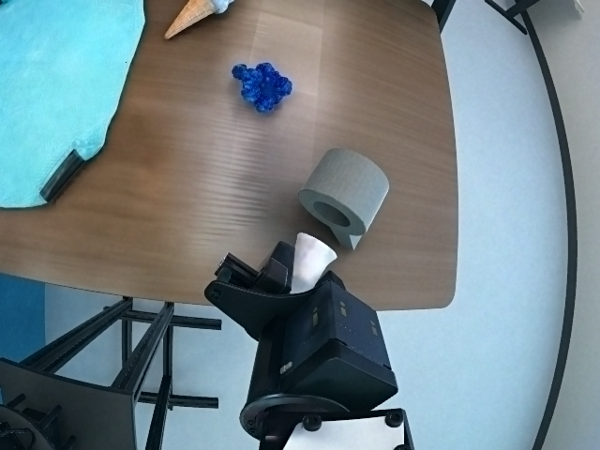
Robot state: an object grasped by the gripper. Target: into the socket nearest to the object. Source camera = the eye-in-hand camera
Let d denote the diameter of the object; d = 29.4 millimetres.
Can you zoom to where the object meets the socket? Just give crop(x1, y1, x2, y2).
crop(280, 160, 430, 310)
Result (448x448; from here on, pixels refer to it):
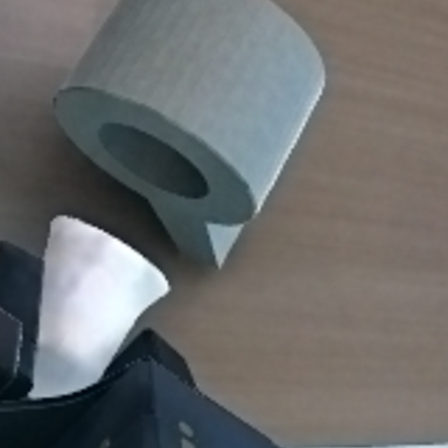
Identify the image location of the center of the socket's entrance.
(152, 161)
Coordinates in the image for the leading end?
(111, 253)
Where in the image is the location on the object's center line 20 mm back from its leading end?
(63, 330)
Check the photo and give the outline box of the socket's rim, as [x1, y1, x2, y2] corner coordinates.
[97, 122, 209, 198]
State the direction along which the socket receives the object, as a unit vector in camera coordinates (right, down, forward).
[0.52, -0.82, 0.25]
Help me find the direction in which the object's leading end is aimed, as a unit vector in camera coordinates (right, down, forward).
[0.53, -0.82, 0.24]
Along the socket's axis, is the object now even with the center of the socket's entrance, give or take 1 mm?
no
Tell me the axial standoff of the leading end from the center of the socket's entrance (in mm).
30.9 mm
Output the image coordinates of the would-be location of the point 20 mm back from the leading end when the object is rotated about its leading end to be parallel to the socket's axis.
(64, 331)
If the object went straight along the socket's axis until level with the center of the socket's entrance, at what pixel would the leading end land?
(179, 140)
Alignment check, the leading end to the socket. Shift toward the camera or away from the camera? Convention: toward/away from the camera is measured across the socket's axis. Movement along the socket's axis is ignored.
away
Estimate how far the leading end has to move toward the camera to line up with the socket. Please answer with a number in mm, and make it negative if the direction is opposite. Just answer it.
-22.2
